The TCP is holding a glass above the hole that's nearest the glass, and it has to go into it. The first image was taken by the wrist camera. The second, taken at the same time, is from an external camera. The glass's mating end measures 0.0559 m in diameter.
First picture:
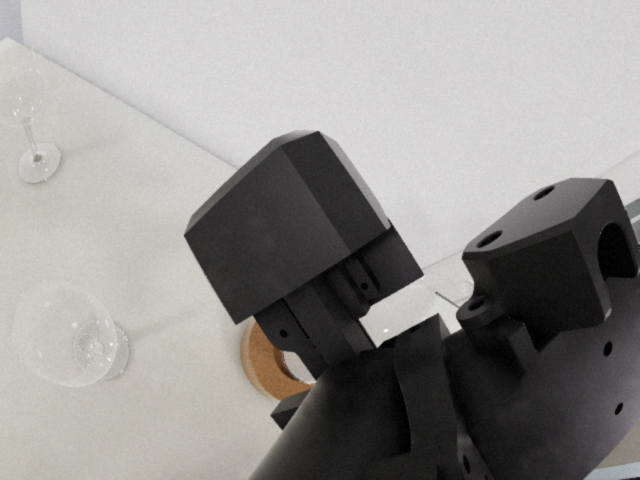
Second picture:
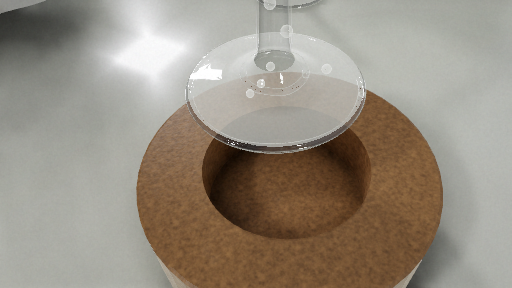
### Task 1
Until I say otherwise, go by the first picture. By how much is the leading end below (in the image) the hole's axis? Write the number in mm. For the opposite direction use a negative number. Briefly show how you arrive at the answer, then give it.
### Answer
Leading end at [311, 352], hole at [303, 350]
Gap along the axis ≈ 28.9 mm
Pushed straight in, it lands at [296, 354]
Its miss has a component of 3.1 px toward the bottom of the picture
Scale that way ≈ 1.04 px/mm
Offset = 3.1 / 1.04 = 3.0 mm
Final answer: 3.0
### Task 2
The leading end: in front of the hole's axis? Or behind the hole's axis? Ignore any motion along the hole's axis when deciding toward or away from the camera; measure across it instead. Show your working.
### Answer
The first picture: leading end at [311, 352], hole at [303, 350]
The second picture: leading end at [274, 88], hole at [285, 163]
Let g be the gap along the axis, d the offset away from the first picture's camera, and s the offset downward in the first picture
s ≈ 3.0 mm
In the first picture it looks 6.6 mm out along the axis: 0.46 g + 0.89 d - 0.01 s = 6.6
In the second picture it looks 23.7 mm out along the axis: 0.63 g - 0.78 d - 0.06 s = 23.7
Solving: g = 28.7 mm, d = -7.4 mm
Final answer: In front
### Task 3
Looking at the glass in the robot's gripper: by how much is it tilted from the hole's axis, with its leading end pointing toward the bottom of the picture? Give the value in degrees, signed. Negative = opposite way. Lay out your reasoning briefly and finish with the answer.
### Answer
Leading end at [311, 352]
50 mm back along its center line: [344, 345]
If it were straight, that would be at [344, 346]
The difference has a component of 0.5 px toward the top of the picture
At about 1.37 px/mm, that's 0.5 / 1.37 = 0.4 mm
Its back end leans asin(0.4 / 50) = 0° that way
Final answer: 0
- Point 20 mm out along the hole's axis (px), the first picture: [313, 348]
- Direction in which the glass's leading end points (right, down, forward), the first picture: [-0.49, 0.40, 0.77]
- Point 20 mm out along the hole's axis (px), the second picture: [285, 123]
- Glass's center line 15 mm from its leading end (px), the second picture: [274, 47]
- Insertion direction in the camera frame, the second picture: [0.05, 0.67, 0.74]
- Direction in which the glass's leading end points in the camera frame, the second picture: [0.04, 0.67, 0.74]
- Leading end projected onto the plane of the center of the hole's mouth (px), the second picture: [275, 148]
